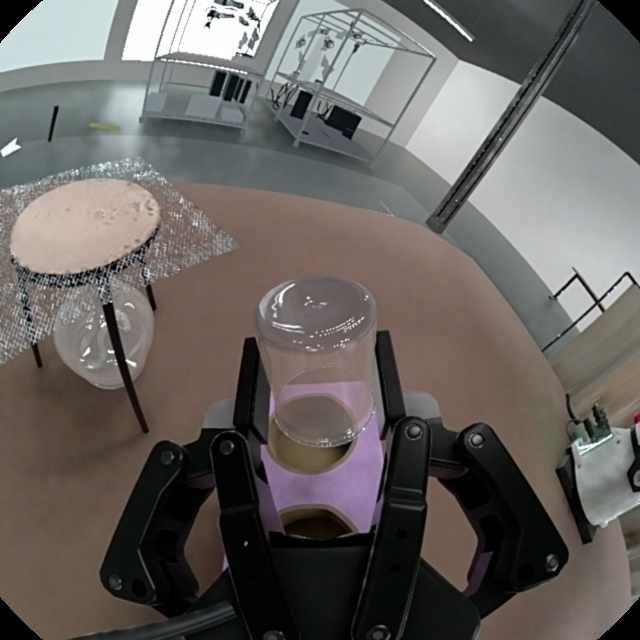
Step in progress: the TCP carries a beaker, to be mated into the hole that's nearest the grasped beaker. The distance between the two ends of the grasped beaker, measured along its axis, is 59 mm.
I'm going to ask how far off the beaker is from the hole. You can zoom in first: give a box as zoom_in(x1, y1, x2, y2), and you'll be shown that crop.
zoom_in(230, 240, 500, 510)
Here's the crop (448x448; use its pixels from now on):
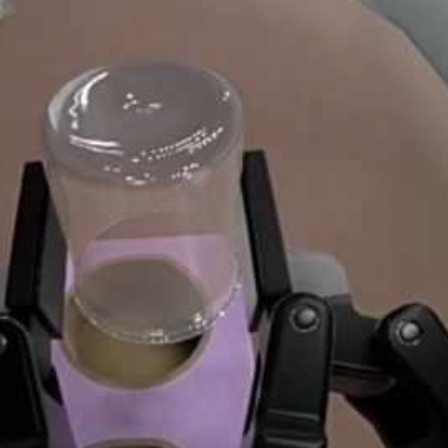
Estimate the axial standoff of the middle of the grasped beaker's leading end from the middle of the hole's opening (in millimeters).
34.1
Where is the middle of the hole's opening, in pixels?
[134, 315]
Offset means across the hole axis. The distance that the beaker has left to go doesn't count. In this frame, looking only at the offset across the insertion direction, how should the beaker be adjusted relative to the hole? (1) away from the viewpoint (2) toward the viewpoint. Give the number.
1
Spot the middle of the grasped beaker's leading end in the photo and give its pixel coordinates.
[157, 268]
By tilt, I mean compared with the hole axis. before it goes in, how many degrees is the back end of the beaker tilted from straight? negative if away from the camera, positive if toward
-2°
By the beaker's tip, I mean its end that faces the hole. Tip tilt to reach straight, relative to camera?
2° away from the camera.
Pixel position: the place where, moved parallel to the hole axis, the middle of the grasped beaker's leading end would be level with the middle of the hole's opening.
[165, 323]
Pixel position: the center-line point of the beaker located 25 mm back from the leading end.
[150, 210]
